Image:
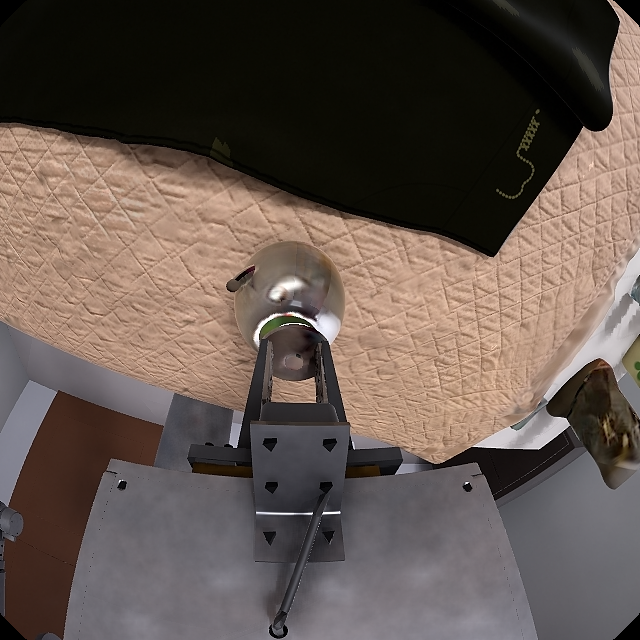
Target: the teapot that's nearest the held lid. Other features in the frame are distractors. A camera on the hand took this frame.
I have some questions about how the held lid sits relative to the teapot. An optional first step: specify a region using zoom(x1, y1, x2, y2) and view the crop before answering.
zoom(240, 270, 390, 420)
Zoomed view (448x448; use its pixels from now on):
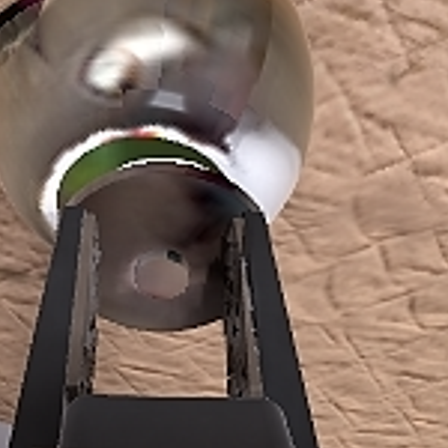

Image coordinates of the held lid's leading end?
x=162, y=224

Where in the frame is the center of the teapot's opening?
x=144, y=206

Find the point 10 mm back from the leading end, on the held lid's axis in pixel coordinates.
x=162, y=254

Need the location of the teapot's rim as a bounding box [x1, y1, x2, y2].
[55, 136, 233, 268]

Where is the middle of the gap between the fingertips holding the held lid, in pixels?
x=162, y=261

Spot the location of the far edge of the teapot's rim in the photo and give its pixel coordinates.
x=144, y=268

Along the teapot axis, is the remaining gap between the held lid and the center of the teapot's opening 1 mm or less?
no

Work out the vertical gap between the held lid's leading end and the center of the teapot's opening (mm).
5.7

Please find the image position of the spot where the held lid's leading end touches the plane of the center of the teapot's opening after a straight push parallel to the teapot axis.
x=162, y=206

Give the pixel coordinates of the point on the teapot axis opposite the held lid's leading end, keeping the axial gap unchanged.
x=144, y=224

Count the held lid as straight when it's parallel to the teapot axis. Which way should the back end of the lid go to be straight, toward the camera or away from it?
Away from the camera, by 4°.

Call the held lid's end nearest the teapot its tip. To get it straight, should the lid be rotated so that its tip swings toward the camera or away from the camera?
Toward the camera
